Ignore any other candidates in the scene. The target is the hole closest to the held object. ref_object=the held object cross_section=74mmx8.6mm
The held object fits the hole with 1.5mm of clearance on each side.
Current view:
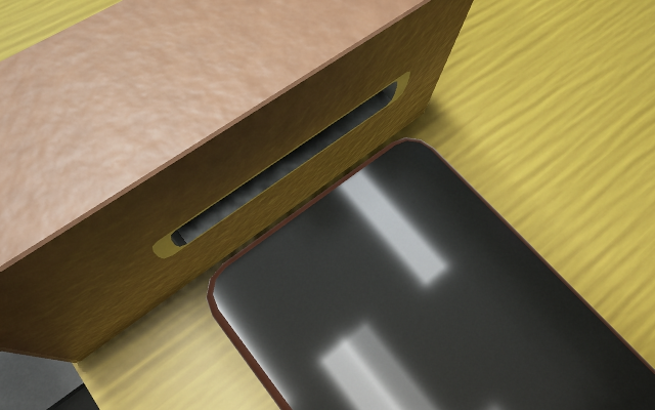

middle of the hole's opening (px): [293, 160]
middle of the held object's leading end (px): [311, 202]
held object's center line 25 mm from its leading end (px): [373, 274]
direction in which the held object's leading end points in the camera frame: [-0.64, -0.73, 0.26]
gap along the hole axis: 12.9 mm
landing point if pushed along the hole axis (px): [281, 168]
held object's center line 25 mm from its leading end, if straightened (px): [372, 274]
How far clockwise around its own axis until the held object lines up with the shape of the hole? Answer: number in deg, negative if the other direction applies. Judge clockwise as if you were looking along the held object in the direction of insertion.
-2
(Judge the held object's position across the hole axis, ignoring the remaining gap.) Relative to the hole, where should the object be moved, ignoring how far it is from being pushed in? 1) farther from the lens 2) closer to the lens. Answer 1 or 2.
1
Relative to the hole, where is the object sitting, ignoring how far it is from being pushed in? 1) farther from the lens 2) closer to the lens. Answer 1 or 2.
2
